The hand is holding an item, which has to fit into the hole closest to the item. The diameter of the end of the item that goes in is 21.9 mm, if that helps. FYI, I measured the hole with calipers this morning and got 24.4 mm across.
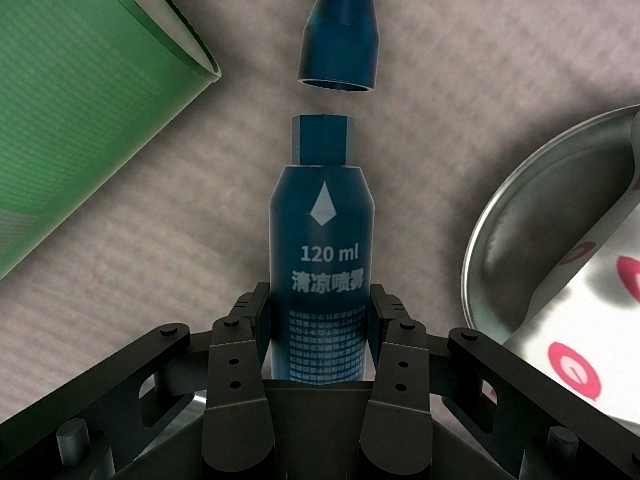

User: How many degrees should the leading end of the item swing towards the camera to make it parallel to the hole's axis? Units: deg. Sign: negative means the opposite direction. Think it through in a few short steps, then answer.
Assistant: If it were straight, the item would be seen about 89° from end-on
It's seen about 84° from end-on
Its back end leans 89 - 84 = 5° nearer to the camera, so its leading end points further from the camera
Answer: 5

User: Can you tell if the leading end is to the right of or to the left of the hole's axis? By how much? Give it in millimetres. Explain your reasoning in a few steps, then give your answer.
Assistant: Leading end at (323, 118), hole at (335, 85)
Gap along the axis ≈ 11.7 mm
Pushed straight in, it lands at (327, 84)
Its miss has a component of 8.5 px to the left
Scale that way ≈ 2.71 px/mm
Offset = 8.5 / 2.71 = 3.1 mm
Answer: left, 3.1 mm

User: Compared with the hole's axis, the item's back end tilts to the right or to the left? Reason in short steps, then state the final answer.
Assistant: Leading end at (323, 118)
50 mm back along its center line: (320, 245)
If it were straight, that would be at (309, 242)
The difference has a component of 11.9 px to the right
At about 2.39 px/mm, that's 11.9 / 2.39 = 5.0 mm
Its back end leans asin(5.0 / 50) = 6° that way, so its leading end points to the left
Answer: right
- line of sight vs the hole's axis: 84°
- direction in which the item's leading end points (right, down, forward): [0.02, -0.97, -0.24]
